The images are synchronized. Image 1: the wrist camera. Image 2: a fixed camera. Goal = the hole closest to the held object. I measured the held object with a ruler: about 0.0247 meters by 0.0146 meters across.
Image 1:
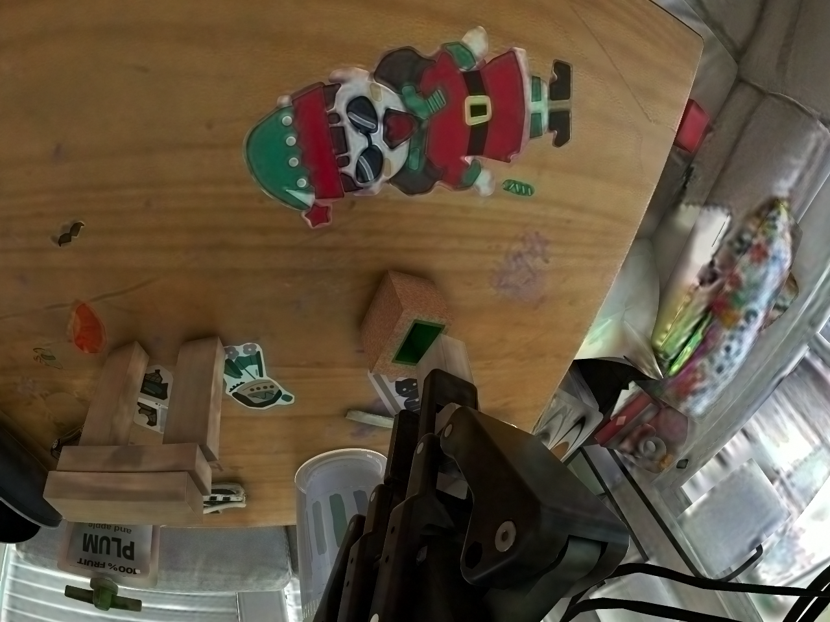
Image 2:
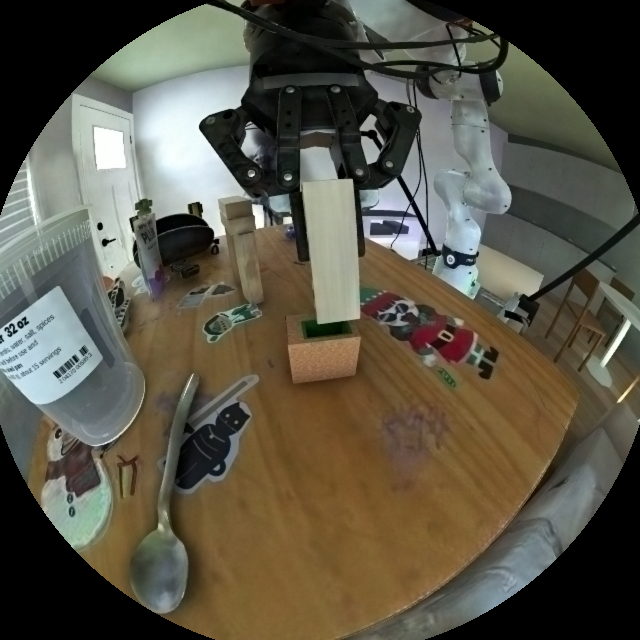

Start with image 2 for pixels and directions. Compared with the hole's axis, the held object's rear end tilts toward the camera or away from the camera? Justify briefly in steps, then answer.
If it were straight, the held object would be seen about 54° from end-on
It's seen about 64° from end-on
Its rear end leans 64 - 54 = 10° away from the camera, so its leading end points toward the camera
=> away
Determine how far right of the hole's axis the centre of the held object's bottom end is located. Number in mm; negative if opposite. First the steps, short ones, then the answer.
Leading end at (337, 316), hole at (326, 327)
Gap along the axis ≈ 12.1 mm
Pushed straight in, it lands at (336, 332)
Its miss has a component of 10.4 px right
Scale that way ≈ 1.6 px/mm
Offset = 10.4 / 1.6 = 6.5 mm
=> 6.5
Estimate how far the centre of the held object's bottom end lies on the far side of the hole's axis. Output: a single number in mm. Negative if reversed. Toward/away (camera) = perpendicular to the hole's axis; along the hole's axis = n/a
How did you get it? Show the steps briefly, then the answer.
Image 2: leading end at (337, 316), hole at (326, 327)
Image 1: leading end at (439, 354), hole at (417, 344)
Let g be the gap along the axis, d the offset away from image 2's camera, and s the offset to the right in image 2
s ≈ 6.5 mm
In image 2 it looks 6.4 mm out along the axis: 0.78 g + 0.62 d - 0.02 s = 6.4
In image 1 it looks 8.6 mm out along the axis: 0.72 g - 0.57 d - 0.4 s = 8.6
Solving: g = 12.0 mm, d = -4.5 mm
=> -4.5
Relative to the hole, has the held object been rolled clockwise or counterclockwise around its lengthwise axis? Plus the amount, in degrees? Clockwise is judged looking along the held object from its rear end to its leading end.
3° clockwise
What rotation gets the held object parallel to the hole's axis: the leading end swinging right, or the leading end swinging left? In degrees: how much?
6° left
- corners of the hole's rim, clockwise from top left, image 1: (415, 322), (442, 327), (420, 363), (394, 360)
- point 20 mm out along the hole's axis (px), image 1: (429, 371)
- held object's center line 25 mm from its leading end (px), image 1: (445, 391)
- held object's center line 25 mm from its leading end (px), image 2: (334, 275)
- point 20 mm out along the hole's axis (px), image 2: (326, 300)
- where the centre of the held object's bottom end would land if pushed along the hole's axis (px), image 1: (432, 338)
